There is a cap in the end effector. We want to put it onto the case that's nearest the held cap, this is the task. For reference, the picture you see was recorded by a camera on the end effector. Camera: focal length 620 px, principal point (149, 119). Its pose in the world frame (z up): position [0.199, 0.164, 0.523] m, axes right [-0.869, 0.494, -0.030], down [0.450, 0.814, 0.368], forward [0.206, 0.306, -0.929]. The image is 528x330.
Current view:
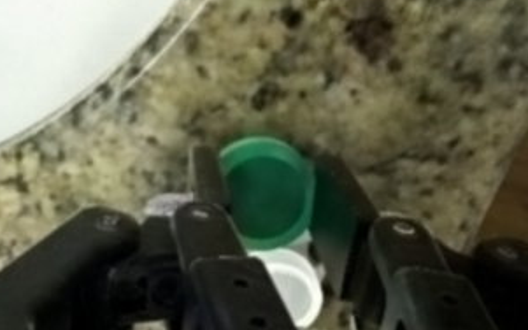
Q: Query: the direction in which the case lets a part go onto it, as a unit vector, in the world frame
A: [0.00, 0.00, -1.00]
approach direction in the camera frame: [0.03, -0.37, 0.93]
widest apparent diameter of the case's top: 86 px
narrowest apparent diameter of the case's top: 74 px
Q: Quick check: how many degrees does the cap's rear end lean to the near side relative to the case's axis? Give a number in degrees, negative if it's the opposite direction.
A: 12
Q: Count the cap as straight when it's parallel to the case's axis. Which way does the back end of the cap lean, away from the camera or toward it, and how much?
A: Toward the camera, 12 degrees.
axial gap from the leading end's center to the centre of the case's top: 13.5 mm
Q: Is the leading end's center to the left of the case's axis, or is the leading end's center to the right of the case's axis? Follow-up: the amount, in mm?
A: left, 7.3 mm
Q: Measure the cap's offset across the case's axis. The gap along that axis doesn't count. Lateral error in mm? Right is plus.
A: -7.3 mm
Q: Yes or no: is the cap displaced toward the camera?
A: Yes
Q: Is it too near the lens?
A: Yes
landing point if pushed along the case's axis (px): (251, 168)
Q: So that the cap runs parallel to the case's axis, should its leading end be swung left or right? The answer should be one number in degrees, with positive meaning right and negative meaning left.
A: 6
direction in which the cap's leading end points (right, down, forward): [0.01, -0.15, 0.99]
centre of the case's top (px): (290, 212)
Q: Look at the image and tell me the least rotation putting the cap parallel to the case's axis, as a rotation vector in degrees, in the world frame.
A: [-11, 8, 0]
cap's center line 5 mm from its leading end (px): (259, 194)
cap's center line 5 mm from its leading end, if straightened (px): (259, 197)
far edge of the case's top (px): (301, 246)
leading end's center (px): (256, 189)
